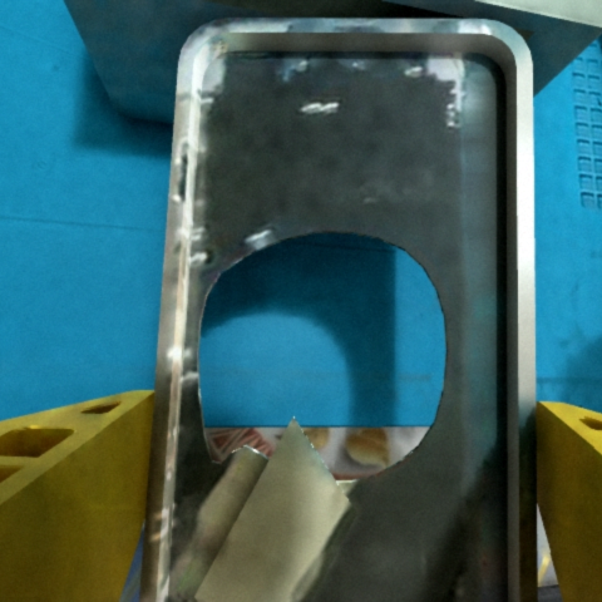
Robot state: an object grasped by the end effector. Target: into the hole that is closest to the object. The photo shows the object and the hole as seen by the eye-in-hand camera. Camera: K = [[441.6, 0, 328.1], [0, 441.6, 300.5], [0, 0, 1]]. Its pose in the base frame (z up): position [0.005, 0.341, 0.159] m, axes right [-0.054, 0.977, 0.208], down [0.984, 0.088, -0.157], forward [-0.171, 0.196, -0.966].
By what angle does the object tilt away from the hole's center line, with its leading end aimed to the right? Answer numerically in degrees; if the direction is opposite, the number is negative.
0

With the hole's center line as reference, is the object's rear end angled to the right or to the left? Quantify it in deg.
0 degrees

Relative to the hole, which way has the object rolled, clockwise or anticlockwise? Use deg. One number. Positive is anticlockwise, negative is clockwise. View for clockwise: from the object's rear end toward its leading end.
13

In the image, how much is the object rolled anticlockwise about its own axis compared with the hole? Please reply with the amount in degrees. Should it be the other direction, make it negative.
13

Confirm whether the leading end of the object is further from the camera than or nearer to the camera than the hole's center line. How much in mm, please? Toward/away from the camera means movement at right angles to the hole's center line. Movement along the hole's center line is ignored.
Nearer, 0.2 mm

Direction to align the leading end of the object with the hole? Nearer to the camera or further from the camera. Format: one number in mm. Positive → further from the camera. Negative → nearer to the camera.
0.2

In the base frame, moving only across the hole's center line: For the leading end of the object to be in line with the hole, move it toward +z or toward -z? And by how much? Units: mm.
+z, 0.8 mm

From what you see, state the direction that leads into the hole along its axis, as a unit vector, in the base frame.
[-1.00, -0.02, 0.00]

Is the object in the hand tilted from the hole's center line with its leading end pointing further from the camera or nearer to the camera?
Nearer

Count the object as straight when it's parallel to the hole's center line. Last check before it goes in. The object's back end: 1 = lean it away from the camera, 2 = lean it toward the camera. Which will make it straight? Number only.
2

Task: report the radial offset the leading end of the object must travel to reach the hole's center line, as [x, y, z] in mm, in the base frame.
[-0.1, 3.7, 0.8]

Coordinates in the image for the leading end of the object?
x=353, y=30

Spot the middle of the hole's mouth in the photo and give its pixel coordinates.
x=369, y=15

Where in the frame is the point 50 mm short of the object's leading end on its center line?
x=346, y=238

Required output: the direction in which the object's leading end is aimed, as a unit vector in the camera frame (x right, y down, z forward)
[0.04, -0.99, 0.10]

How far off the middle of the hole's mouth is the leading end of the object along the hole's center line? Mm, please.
4.2 mm

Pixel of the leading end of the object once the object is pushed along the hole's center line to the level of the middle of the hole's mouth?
x=354, y=15
